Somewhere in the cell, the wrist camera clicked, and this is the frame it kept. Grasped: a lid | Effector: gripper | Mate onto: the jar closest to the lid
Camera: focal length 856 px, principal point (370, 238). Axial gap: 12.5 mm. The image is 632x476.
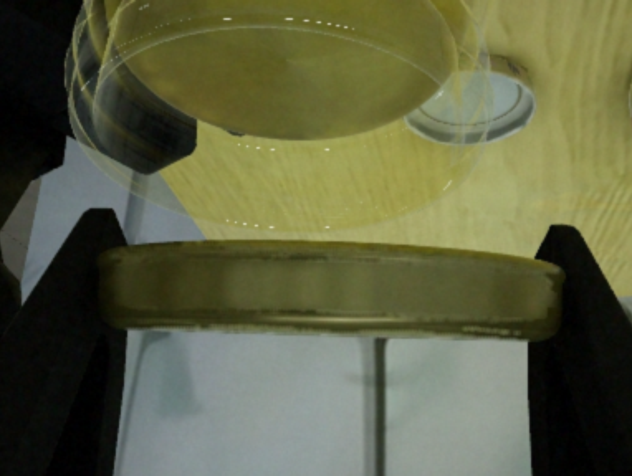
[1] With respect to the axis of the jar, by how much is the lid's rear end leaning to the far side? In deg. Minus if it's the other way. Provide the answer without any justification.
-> +19

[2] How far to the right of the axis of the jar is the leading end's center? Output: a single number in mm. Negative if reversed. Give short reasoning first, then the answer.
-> Leading end at (333, 265), jar at (281, 149)
Gap along the axis ≈ 12.5 mm
Pushed straight on, it lands at (336, 177)
Its miss has a component of 56.5 px right
Scale that way ≈ 7.9 px/mm
Offset = 56.5 / 7.9 = 7.2 mm
Final answer: +7.2

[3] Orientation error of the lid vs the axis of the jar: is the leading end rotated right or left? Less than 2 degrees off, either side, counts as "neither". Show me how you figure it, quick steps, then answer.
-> Leading end at (333, 265)
10 mm back along its center line: (330, 346)
If it were straight, that would be at (331, 342)
The difference has a component of 0.4 px right
At about 8.26 px/mm, that's 0.4 / 8.26 = 0.0 mm
Its rear end leans asin(0.0 / 10) = 0° that way
Final answer: neither

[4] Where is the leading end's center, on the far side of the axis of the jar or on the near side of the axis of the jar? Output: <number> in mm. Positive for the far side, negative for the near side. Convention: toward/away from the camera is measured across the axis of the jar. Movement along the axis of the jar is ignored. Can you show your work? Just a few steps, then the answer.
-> Leading end at (333, 265), jar at (281, 149)
Gap along the axis ≈ 12.5 mm
Pushed straight on, it lands at (336, 177)
Its miss has a component of 25.0 px to the far side
Scale that way ≈ 3.96 px/mm
Offset = 25.0 / 3.96 = 6.3 mm
Final answer: +6.3

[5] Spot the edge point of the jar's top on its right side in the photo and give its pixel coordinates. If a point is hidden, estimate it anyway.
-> (484, 160)

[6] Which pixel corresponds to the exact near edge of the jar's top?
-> (279, 13)

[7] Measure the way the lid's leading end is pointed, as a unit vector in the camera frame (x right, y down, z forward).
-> [0.03, -0.99, 0.12]

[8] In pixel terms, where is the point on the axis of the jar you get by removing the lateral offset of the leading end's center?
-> (275, 241)
